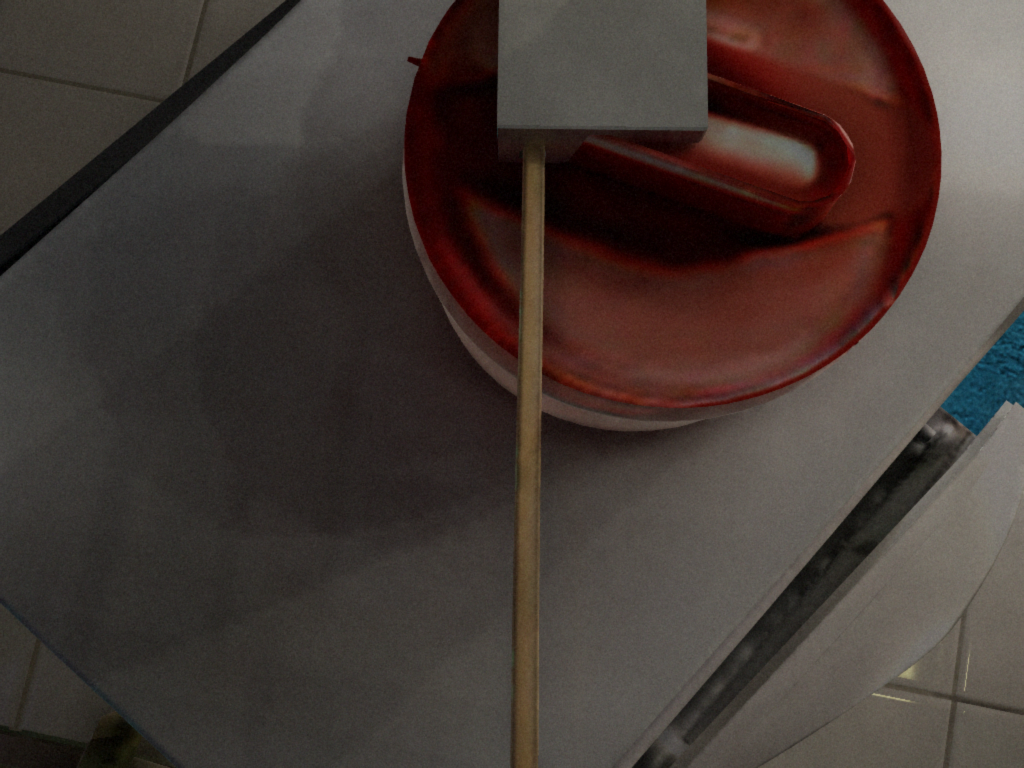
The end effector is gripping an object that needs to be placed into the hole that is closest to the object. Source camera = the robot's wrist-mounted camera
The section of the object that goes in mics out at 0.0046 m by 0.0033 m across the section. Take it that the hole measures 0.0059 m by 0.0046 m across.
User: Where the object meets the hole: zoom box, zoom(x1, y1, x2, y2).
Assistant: zoom(400, 100, 620, 320)
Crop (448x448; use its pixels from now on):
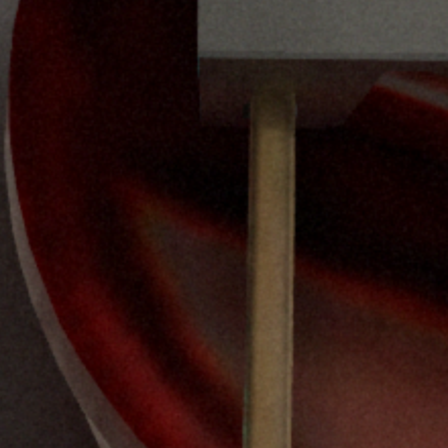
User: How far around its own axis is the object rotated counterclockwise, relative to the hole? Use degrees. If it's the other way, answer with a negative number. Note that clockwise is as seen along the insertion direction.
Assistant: -7
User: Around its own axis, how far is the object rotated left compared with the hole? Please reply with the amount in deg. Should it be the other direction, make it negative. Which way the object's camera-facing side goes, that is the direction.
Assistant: -7
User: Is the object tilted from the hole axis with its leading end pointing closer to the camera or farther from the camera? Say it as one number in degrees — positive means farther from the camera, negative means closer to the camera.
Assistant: +8
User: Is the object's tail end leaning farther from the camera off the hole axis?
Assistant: no
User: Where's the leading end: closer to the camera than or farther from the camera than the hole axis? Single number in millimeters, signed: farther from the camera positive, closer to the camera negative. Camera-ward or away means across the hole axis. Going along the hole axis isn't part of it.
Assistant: -6.3
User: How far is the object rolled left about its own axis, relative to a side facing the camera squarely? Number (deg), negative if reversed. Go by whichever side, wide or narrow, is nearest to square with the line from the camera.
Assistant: -8
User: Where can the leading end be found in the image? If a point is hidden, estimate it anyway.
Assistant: (273, 98)
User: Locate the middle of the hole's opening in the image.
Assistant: (269, 110)
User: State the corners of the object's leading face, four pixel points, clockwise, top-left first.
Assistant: (254, 88), (296, 91), (291, 107), (249, 104)
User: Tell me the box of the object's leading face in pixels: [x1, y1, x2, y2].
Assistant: [249, 88, 296, 107]
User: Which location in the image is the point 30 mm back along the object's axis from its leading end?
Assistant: (269, 365)
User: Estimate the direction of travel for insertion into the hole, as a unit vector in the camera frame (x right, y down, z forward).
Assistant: [0.01, -0.99, 0.13]
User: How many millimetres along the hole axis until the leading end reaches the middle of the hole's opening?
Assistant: 1.2 mm
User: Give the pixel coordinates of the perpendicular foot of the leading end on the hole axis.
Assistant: (269, 121)
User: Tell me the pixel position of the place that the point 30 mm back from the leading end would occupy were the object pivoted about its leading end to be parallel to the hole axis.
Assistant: (270, 377)
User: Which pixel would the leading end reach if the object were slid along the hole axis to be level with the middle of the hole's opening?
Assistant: (273, 87)
